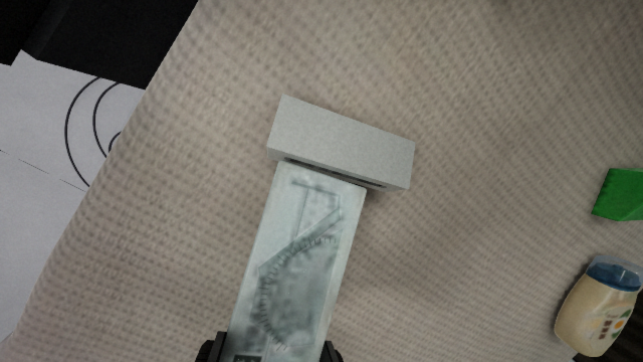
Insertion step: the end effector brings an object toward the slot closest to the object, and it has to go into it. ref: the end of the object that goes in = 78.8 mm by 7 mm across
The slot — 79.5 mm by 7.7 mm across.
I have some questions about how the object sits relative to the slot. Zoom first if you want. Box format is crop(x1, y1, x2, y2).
crop(120, 42, 440, 362)
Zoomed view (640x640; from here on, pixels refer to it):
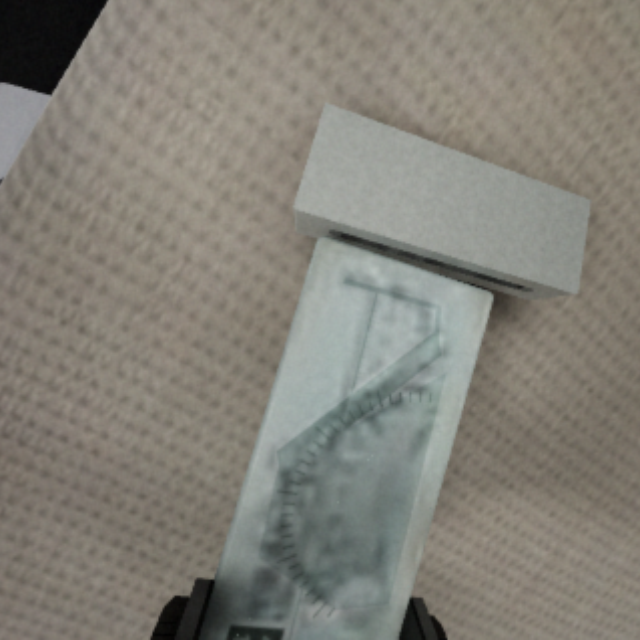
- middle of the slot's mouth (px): (435, 263)
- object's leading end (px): (411, 265)
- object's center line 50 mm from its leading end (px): (376, 382)
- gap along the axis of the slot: 2.5 mm
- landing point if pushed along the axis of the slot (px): (412, 259)
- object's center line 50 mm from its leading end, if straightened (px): (383, 387)

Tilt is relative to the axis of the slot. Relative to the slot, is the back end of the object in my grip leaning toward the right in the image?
No

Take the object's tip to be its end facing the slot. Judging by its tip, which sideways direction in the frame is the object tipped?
Right

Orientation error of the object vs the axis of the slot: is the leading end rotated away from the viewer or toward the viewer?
toward

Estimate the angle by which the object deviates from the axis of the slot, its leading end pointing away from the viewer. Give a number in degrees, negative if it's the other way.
-6.6

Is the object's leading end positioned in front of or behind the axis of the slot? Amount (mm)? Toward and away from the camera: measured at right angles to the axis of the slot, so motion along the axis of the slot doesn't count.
Hard to tell from this view: probably between 8.0 mm in front and 6.0 mm behind. A closer look or another angle would help.
